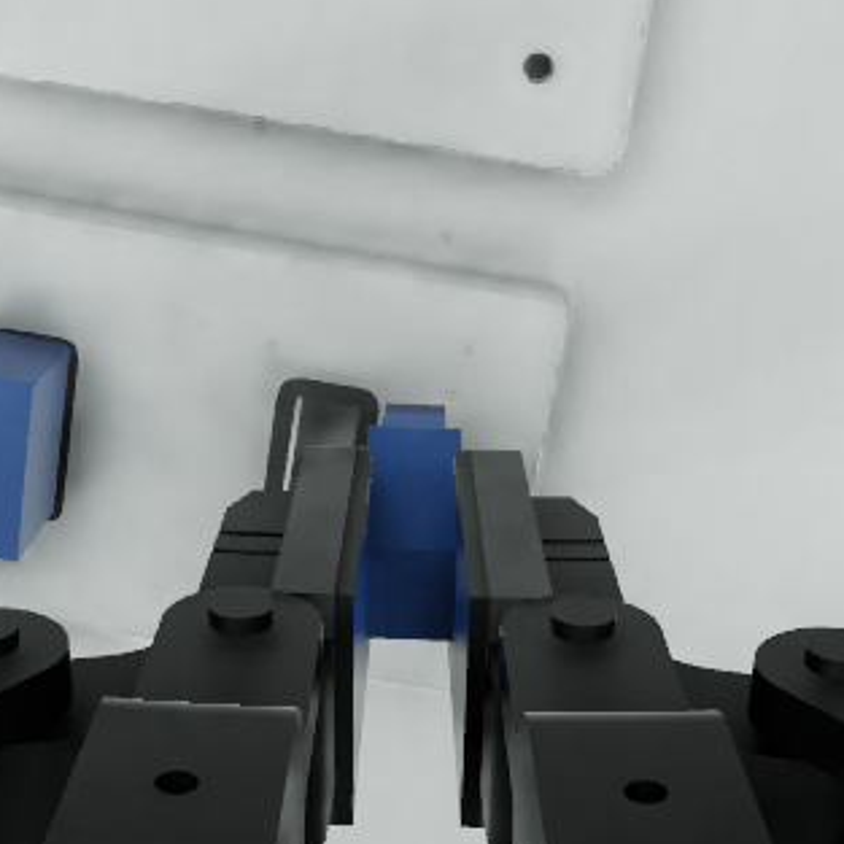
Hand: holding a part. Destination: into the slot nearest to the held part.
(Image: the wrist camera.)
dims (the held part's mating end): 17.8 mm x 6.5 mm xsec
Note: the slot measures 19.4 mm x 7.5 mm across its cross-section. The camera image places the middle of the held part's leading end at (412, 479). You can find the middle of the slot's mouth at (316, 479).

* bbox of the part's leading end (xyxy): [380, 402, 445, 552]
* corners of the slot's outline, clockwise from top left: (296, 395), (360, 407), (335, 560), (273, 548)
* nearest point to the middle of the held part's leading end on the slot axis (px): (307, 509)
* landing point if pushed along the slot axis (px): (415, 450)
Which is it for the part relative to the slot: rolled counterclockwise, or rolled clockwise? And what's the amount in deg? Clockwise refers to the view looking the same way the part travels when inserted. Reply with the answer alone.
counterclockwise, 7.0 deg
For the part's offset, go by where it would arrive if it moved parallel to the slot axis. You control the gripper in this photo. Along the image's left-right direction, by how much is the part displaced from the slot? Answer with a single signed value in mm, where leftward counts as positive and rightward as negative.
-11 mm
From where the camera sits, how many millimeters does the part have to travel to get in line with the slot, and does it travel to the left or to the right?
11 mm, to the left
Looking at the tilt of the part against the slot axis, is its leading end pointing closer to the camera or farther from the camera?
closer
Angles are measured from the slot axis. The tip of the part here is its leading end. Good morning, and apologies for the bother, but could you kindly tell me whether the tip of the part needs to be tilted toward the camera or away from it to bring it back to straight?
Away
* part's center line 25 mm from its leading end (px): (409, 589)
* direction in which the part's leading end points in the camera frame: [-0.02, -0.26, 0.97]
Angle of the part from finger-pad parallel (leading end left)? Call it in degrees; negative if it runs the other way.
-0.1
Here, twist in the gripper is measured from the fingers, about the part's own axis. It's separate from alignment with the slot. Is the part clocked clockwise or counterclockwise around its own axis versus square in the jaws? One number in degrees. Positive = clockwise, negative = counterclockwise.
1.0
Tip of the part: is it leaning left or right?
Left.
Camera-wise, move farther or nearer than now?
Farther
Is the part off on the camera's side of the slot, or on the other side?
the camera's side
